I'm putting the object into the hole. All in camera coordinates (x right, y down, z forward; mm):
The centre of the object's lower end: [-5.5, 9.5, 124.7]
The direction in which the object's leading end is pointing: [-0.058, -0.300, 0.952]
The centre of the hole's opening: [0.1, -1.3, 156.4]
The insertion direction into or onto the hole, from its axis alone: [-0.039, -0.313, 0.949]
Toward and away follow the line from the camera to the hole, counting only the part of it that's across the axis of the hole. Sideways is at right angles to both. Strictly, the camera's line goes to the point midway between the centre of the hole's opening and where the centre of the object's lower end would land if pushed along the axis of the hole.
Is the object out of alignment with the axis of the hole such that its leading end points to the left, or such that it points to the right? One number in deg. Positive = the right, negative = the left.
-1
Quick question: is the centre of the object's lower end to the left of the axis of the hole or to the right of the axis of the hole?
left
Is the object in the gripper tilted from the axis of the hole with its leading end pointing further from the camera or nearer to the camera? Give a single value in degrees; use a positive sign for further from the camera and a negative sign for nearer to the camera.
1
